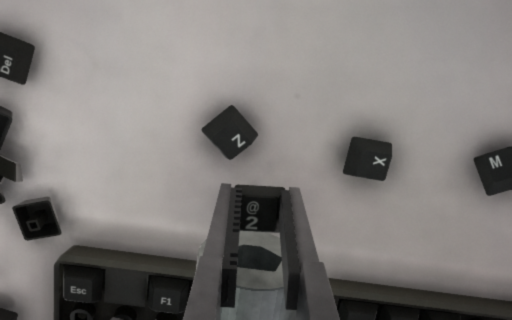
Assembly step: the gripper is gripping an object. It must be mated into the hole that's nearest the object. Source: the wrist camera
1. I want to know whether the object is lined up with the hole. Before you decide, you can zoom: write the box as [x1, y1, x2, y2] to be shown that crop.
[170, 150, 310, 290]
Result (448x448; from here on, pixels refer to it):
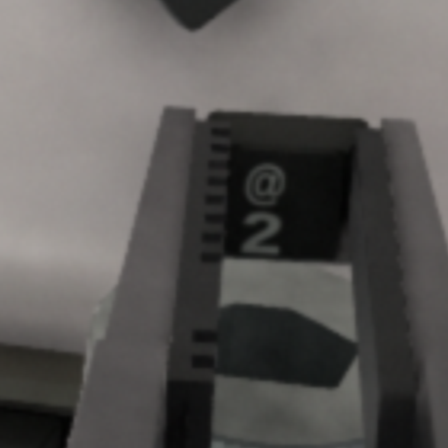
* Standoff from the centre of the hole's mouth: 0.82 cm
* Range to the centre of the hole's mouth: 20.8 cm
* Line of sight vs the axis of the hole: 58°
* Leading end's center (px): (278, 266)
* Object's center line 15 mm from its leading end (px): (286, 148)
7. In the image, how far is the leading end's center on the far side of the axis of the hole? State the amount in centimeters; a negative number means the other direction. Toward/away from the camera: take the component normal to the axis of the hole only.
0.32
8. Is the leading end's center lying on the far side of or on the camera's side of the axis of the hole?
Far side
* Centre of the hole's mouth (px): (264, 342)
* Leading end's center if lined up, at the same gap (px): (274, 280)
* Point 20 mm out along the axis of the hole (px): (288, 187)
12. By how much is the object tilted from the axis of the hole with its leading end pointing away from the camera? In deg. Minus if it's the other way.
0
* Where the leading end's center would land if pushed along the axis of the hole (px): (268, 327)
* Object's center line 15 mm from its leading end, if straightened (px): (297, 149)
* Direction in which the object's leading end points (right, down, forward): [-0.06, 0.93, 0.37]
